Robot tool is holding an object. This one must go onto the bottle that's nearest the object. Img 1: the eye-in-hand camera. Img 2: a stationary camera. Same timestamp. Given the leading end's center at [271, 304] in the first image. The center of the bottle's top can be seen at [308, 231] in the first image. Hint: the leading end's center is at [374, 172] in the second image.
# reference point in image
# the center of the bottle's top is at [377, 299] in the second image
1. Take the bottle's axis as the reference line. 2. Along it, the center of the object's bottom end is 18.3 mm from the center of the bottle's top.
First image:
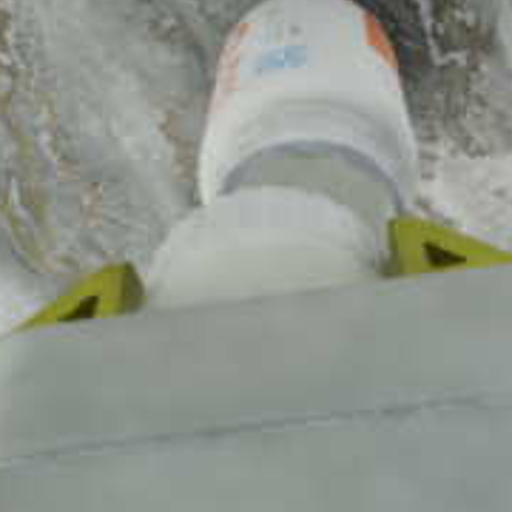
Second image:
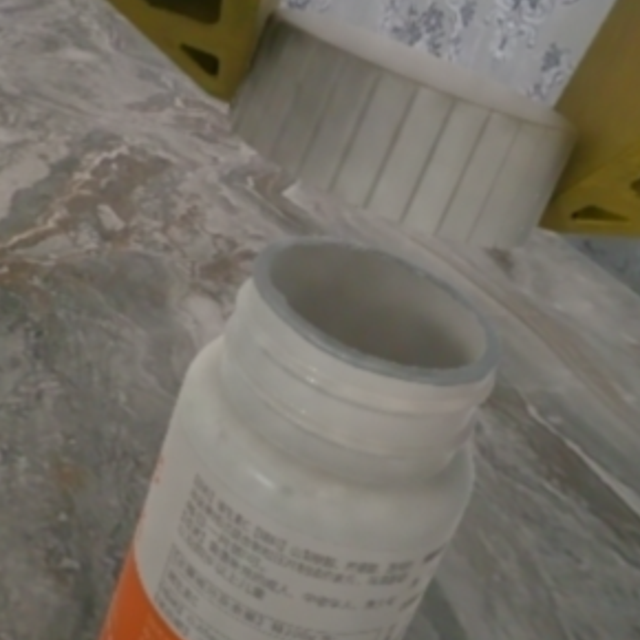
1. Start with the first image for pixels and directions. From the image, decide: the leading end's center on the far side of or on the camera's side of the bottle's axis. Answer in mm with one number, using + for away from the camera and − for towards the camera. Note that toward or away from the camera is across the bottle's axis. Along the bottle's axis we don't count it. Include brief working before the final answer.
The first image: leading end at [271, 304], bottle at [308, 231]
The second image: leading end at [374, 172], bottle at [377, 299]
Let g be the gap along the axis, d the offset away from the first image's camera, and s the offset to the right in the first image
s ≈ -6.2 mm
In the first image it looks 11.9 mm out along the axis: 0.5 g + 0.87 d + 0.03 s = 11.9
In the second image it looks 15.1 mm out along the axis: 0.9 g - 0.43 d - 0.01 s = 15.1
Solving: g = 18.3 mm, d = 3.4 mm
Answer: +3.4

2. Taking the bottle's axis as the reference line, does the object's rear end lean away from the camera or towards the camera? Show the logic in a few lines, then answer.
If it were straight, the object would be seen about 34° from end-on
It's seen about 27° from end-on
Its rear end leans 34 - 27 = 7° towards the camera, so its leading end points away from the camera
Answer: towards

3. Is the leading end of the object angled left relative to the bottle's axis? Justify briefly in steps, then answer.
Leading end at [271, 304]
10 mm back along its center line: [272, 333]
If it were straight, that would be at [269, 340]
The difference has a component of 2.5 px right
At about 6.42 px/mm, that's 2.5 / 6.42 = 0.4 mm
Its rear end leans asin(0.4 / 10) = 2° that way, so its leading end points left
Answer: yes
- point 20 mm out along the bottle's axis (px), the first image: [309, 293]
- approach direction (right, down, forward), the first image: [0.02, -0.54, 0.84]
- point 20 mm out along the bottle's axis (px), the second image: [428, 171]
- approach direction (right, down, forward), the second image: [-0.26, 0.89, 0.36]
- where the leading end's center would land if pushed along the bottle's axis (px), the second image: [329, 291]
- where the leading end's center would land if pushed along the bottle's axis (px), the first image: [274, 247]
